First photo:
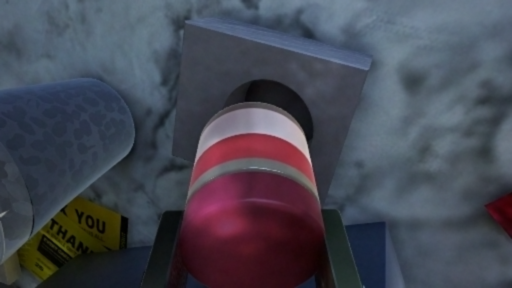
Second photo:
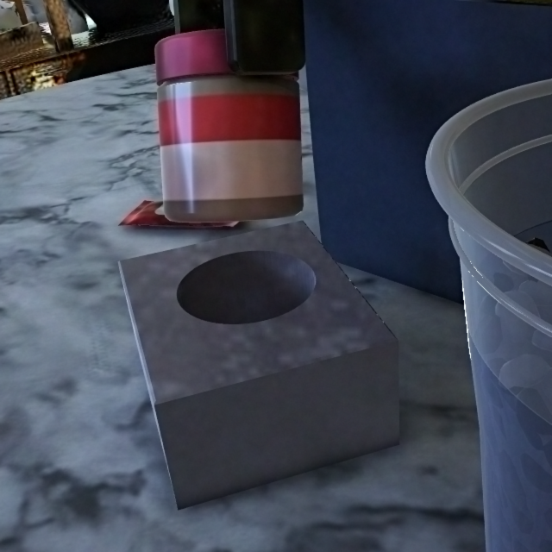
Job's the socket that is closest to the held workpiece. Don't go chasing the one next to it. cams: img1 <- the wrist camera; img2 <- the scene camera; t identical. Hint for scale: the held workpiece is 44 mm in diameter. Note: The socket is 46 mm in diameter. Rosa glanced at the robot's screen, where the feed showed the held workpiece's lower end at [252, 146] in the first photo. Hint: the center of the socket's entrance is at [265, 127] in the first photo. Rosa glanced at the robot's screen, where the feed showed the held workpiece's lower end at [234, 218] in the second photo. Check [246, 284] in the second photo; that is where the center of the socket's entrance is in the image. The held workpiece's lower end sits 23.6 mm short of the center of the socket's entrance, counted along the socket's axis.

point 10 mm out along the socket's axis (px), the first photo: [258, 134]
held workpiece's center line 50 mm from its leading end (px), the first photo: [252, 244]
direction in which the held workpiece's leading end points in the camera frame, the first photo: [-0.01, -0.58, 0.82]
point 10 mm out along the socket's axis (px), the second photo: [242, 258]
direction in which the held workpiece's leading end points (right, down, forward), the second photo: [0.04, 0.99, 0.13]
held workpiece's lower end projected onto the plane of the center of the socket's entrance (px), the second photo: [242, 281]
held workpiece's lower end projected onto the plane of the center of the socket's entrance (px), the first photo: [269, 128]
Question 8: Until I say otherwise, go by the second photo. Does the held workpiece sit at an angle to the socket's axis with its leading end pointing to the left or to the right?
left
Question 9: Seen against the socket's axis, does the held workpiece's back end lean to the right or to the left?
right
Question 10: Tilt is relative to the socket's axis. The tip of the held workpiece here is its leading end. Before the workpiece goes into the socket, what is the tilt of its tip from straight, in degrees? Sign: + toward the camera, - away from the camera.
+23°
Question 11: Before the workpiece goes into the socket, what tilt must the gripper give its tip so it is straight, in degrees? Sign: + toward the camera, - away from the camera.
-23°
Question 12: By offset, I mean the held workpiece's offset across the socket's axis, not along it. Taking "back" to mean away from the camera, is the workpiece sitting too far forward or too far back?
too far back
